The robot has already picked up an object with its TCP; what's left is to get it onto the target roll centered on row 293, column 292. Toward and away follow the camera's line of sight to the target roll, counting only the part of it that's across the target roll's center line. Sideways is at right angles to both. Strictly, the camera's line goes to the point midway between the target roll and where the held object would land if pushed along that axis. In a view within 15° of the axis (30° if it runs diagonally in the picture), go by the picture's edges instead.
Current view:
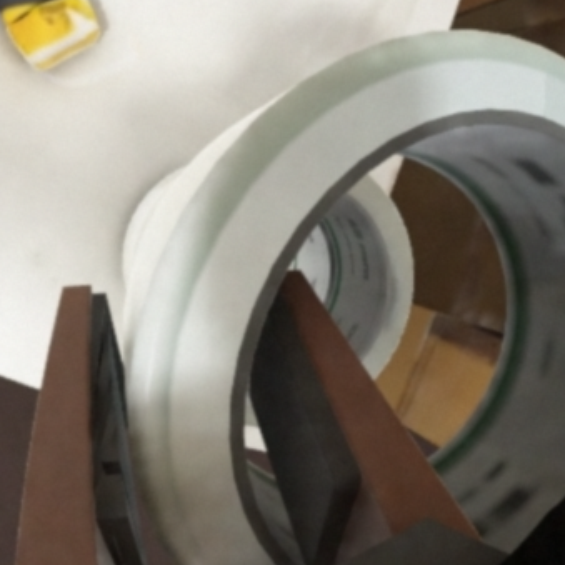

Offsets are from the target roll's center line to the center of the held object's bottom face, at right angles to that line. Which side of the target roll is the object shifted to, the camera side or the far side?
The camera side, 16.6 mm.

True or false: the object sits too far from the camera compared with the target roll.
False

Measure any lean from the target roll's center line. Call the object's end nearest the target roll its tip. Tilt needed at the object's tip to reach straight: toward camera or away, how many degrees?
Toward, 5°

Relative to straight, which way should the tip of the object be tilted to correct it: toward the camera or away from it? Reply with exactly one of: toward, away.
toward
